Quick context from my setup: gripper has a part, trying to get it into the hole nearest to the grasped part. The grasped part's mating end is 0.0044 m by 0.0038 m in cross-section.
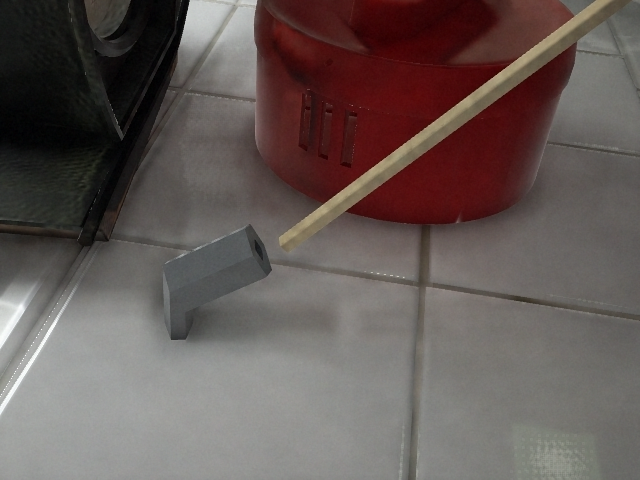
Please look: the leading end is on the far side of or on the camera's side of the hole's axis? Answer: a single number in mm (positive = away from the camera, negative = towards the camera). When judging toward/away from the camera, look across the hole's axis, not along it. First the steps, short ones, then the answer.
Leading end at (283, 245), hole at (258, 249)
Gap along the axis ≈ 6.9 mm
Pushed straight in, it lands at (261, 254)
Its miss has a component of 1.0 px away from the camera
Scale that way ≈ 0.87 px/mm
Offset = 1.0 / 0.87 = 1.1 mm
Final answer: 1.1

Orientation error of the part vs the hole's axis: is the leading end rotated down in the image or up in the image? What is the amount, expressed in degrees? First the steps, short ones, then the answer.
Leading end at (283, 245)
50 mm back along its center line: (427, 138)
If it were straight, that would be at (448, 172)
The difference has a component of 39.2 px up in the image
At about 3.76 px/mm, that's 39.2 / 3.76 = 10.4 mm
Its back end leans asin(10.4 / 50) = 12° that way, so its leading end points down in the image
Final answer: down, 12 degrees

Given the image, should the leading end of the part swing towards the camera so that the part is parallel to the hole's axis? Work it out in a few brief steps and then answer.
If it were straight, the part would be seen about 78° from end-on
It's seen about 69° from end-on
Its back end leans 78 - 69 = 9° towards the camera, so its leading end points away from the camera
Final answer: yes

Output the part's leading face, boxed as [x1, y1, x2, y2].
[278, 236, 288, 253]

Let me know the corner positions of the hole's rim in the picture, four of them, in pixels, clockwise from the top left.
(254, 237), (262, 249), (263, 262), (255, 250)

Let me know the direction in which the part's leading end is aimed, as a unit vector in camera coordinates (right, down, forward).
[-0.76, 0.56, 0.32]

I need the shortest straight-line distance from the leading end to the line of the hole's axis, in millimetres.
2.0 mm
